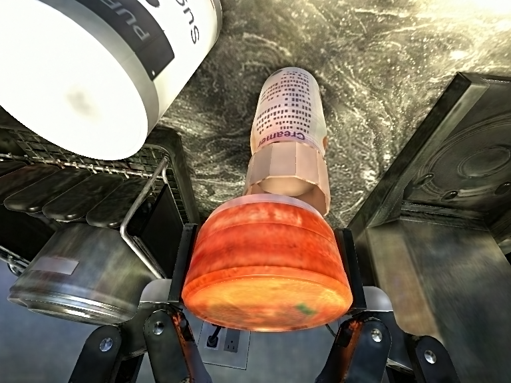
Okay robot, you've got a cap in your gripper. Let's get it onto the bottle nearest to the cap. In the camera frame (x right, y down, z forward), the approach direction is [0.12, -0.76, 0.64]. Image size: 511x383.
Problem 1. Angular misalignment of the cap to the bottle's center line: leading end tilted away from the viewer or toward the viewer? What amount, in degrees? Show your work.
Leading end at (265, 235)
30 mm back along its center line: (265, 290)
If it were straight, that would be at (258, 292)
The difference has a component of 1.5 px toward the viewer
At about 0.67 px/mm, that's 1.5 / 0.67 = 2.2 mm
Its back end leans asin(2.2 / 30) = 4° that way, so its leading end points away from the viewer
Answer: 4 degrees away
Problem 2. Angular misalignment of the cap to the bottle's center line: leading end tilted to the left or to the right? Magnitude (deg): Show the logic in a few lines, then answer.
Leading end at (265, 235)
30 mm back along its center line: (265, 290)
If it were straight, that would be at (258, 292)
The difference has a component of 6.4 px to the right
At about 2.17 px/mm, that's 6.4 / 2.17 = 2.9 mm
Its back end leans asin(2.9 / 30) = 6° that way, so its leading end points to the left
Answer: 6 degrees left
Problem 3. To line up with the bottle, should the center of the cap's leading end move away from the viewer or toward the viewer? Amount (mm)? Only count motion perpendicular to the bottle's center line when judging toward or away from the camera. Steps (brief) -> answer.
Leading end at (265, 235), bottle at (285, 205)
Gap along the axis ≈ 39.1 mm
Pushed straight on, it lands at (270, 183)
Its miss has a component of 21.0 px toward the viewer
Scale that way ≈ 0.91 px/mm
Offset = 21.0 / 0.91 = 23.1 mm
Answer: 23.1 mm away
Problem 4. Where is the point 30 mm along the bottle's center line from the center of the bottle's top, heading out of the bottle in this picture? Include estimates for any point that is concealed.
(283, 242)
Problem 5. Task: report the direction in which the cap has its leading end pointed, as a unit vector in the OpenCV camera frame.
[0.03, -0.71, 0.71]
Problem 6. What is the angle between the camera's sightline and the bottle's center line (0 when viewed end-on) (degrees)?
53
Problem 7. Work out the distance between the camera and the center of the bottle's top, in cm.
16.6 cm
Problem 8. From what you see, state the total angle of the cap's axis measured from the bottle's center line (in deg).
7
